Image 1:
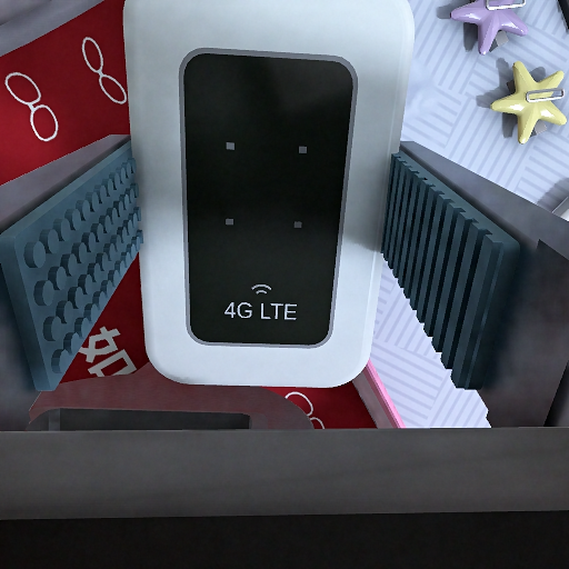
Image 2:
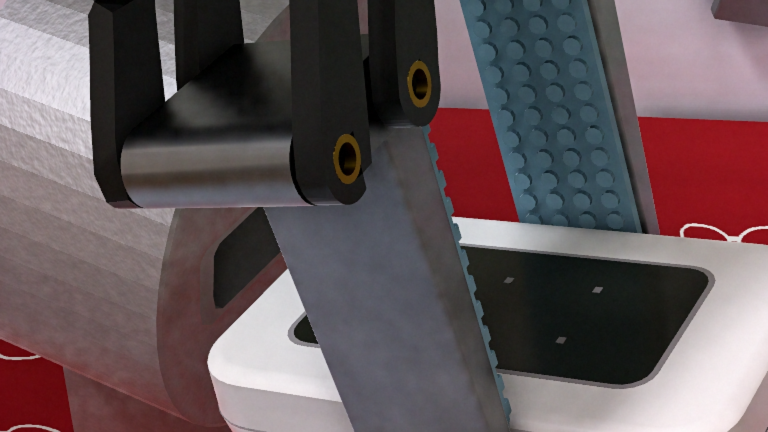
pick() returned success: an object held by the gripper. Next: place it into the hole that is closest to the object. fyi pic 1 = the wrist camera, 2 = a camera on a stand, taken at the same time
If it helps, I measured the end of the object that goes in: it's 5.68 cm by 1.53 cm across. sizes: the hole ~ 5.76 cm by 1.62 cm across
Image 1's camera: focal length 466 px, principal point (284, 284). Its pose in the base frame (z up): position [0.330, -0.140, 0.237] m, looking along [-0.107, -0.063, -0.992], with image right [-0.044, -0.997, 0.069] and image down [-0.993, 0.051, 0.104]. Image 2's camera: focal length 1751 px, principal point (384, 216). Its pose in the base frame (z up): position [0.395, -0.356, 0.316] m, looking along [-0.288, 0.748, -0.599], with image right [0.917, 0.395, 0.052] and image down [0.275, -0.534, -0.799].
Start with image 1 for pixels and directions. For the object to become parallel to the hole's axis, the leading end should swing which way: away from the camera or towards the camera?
towards
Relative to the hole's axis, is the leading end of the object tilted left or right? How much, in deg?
right, 2°
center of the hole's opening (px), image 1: (144, 421)
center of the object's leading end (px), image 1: (258, 374)
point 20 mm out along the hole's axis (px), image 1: (146, 349)
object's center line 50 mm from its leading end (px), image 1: (265, 189)
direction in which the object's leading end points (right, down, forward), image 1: [-0.05, 0.93, 0.38]
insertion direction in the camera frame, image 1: [-0.05, 0.99, 0.10]
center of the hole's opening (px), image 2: (295, 205)
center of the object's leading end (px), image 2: (276, 313)
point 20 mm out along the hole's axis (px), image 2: (385, 239)
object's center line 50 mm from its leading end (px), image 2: (530, 346)
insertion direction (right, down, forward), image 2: [-0.88, -0.32, 0.36]
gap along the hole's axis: 14.0 mm
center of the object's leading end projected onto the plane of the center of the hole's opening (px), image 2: (210, 286)
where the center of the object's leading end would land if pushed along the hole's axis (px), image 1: (255, 424)
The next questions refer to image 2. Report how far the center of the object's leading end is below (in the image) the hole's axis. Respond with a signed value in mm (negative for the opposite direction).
20.0
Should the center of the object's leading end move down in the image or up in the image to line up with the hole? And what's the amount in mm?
up, 20.0 mm
